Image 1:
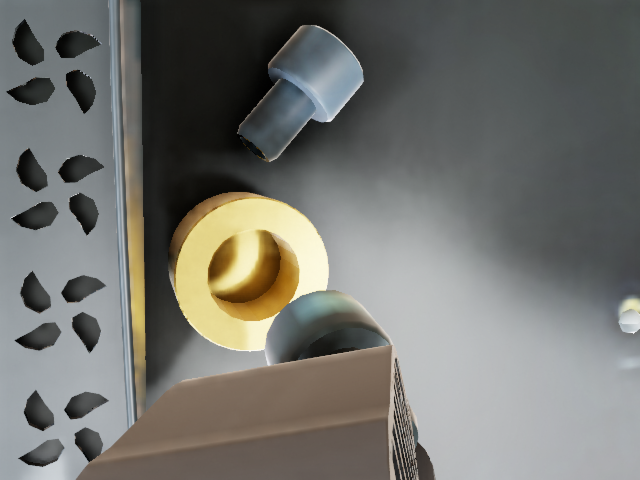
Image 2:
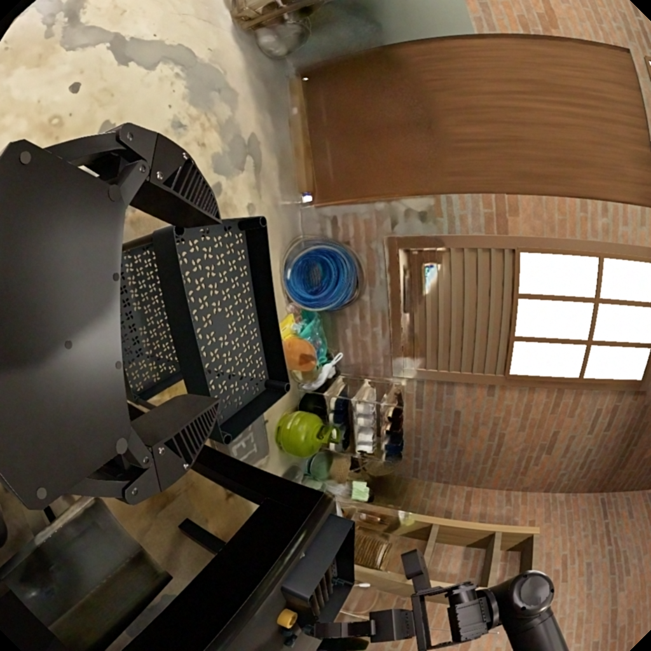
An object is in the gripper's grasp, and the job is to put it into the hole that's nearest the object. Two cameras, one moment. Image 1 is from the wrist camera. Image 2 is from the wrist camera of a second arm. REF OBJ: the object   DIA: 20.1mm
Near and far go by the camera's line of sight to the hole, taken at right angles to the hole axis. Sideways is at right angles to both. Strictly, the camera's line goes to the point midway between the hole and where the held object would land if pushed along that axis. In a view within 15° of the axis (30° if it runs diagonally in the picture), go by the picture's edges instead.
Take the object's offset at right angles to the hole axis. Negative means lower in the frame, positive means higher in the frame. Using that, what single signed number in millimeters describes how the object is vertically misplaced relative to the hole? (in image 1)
-6.4 mm

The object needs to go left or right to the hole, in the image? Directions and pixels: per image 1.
Left

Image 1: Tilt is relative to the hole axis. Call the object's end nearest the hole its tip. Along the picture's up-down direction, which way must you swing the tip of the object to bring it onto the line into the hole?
Downward
